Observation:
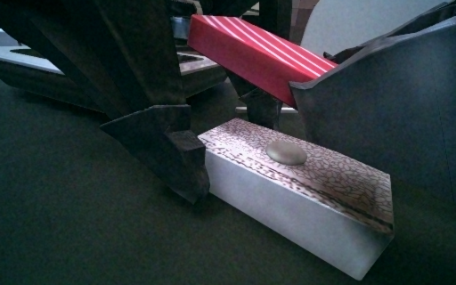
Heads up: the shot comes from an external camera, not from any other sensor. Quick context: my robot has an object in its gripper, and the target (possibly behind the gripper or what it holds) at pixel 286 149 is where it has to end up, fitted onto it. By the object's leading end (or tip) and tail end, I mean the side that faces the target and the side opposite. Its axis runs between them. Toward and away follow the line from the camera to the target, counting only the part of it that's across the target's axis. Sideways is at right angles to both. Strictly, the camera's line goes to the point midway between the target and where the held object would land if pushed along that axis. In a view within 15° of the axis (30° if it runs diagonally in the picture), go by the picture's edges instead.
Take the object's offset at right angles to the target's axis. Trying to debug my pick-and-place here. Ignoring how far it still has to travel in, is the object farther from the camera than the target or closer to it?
Closer
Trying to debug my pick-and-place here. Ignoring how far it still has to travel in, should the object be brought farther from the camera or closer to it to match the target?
Farther
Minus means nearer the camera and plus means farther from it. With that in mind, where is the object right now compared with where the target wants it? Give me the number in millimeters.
-1.9 mm
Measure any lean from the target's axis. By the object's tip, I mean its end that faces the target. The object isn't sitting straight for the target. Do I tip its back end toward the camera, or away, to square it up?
Away
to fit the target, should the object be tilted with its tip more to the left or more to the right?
right
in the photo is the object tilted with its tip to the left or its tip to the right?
left
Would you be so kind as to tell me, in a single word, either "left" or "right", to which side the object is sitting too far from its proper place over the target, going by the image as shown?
left
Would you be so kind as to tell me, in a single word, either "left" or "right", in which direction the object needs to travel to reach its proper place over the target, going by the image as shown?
right
